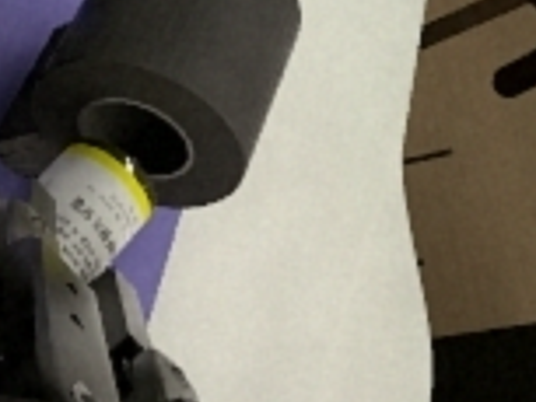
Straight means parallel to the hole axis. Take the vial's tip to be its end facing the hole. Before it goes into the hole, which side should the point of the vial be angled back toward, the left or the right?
It should be angled back toward the left.
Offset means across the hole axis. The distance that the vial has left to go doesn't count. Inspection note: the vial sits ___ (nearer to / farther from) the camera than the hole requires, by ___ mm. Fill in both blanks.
Farther from, 3.6 mm
